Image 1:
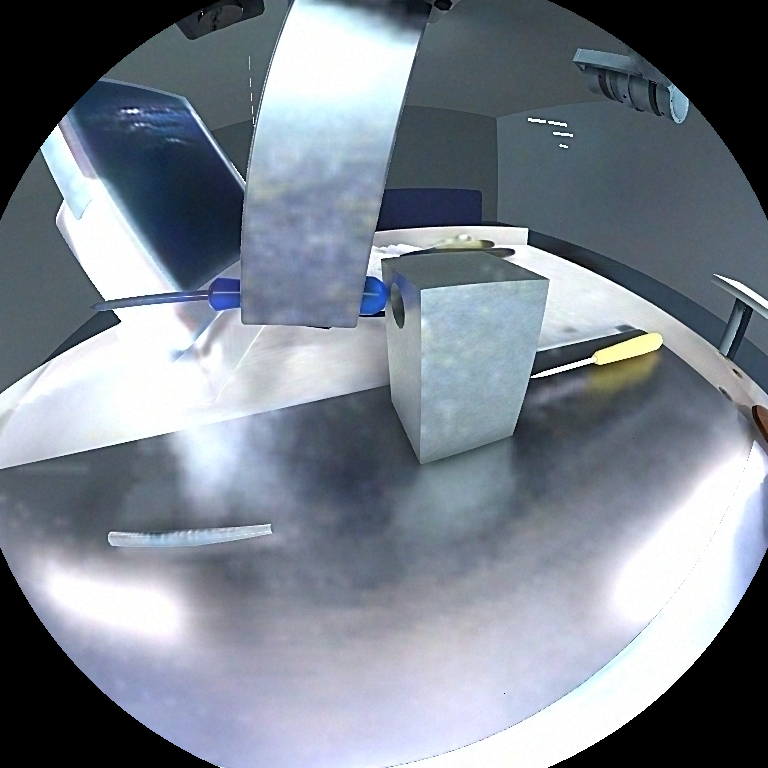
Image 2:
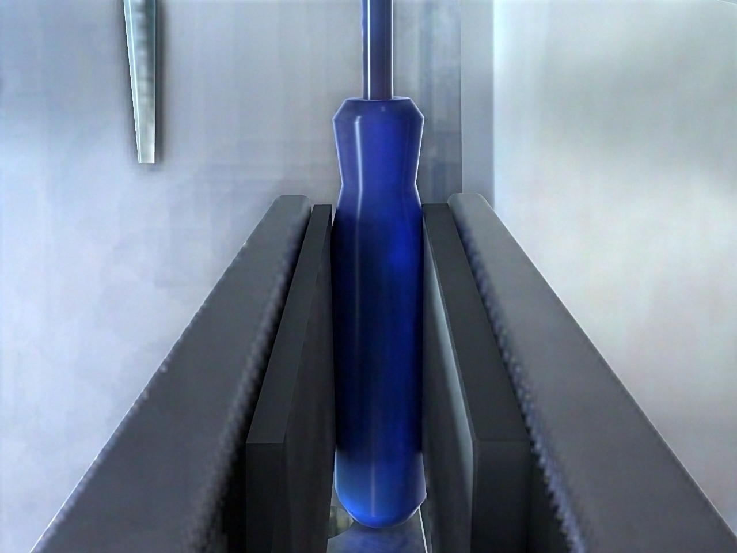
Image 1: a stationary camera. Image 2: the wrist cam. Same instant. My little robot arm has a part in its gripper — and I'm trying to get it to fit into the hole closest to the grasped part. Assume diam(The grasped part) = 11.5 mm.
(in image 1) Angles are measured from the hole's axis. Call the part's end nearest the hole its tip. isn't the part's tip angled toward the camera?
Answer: no
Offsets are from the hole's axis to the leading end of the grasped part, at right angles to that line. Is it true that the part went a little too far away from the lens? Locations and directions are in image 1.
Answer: Yes
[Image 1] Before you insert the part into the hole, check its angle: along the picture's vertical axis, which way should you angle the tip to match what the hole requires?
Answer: Up
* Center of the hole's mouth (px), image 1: (397, 306)
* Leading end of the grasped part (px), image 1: (383, 296)
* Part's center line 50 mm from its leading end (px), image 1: (211, 294)
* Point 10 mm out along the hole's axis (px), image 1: (360, 312)
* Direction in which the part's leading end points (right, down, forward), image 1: [0.96, -0.02, 0.29]
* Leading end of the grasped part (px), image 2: (381, 509)
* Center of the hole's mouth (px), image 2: (302, 521)
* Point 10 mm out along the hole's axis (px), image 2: (300, 443)
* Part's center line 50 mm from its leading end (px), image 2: (379, 99)
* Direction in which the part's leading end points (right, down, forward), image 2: [0.01, 0.95, 0.31]
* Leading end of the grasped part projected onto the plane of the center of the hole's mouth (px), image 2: (381, 519)
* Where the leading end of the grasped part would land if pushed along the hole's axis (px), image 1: (387, 295)
